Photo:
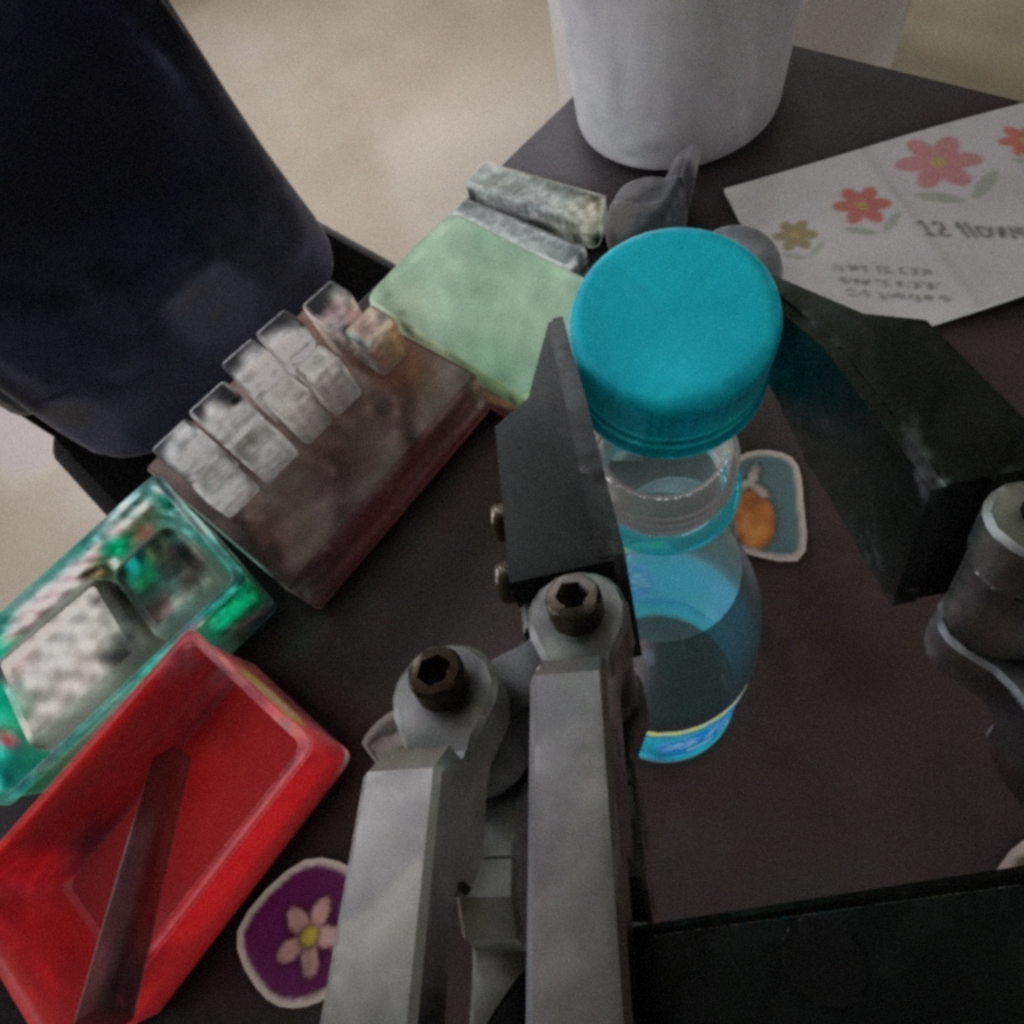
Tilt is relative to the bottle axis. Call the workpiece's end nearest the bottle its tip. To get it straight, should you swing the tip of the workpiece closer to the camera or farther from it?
closer
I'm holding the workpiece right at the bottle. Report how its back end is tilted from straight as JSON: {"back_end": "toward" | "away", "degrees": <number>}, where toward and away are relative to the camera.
{"back_end": "toward", "degrees": 10}
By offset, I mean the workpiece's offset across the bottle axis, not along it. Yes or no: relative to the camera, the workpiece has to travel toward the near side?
Yes
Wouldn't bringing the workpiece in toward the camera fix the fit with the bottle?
Yes
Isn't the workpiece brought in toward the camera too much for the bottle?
No
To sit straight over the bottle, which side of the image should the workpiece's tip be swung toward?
Right
